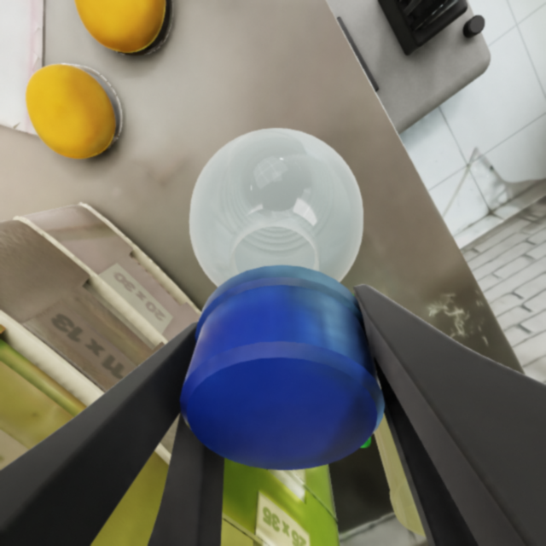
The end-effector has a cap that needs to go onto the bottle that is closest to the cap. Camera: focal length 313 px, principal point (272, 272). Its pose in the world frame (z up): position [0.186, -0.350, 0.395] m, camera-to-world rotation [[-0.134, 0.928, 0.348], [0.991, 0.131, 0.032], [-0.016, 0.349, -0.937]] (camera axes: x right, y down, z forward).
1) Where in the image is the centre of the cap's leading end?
(281, 335)
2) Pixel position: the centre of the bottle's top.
(274, 270)
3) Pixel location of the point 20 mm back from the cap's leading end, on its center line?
(281, 422)
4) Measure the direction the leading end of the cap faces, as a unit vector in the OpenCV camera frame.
[0.03, -0.54, 0.84]
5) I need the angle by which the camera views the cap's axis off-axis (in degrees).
44 degrees
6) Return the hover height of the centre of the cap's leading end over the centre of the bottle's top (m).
0.026 m
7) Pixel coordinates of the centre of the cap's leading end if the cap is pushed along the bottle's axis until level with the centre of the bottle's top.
(280, 287)
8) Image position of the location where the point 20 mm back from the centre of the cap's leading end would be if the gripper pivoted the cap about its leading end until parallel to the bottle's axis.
(283, 404)
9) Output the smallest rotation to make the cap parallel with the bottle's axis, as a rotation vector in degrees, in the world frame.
[1, -12, 0]
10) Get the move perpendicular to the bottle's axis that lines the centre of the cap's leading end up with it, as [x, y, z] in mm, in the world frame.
[-4.8, -2.6, 0.0]
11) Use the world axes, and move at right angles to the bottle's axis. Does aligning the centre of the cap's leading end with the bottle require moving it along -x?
yes
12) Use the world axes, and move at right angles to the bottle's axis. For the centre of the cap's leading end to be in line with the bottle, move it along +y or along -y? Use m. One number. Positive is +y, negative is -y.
-0.003
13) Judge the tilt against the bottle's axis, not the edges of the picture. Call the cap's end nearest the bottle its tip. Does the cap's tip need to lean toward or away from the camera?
It needs to lean away from the camera.
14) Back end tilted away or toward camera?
away
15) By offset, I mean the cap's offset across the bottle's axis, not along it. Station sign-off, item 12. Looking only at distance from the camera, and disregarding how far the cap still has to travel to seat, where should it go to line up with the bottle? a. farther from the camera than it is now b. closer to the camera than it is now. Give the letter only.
b
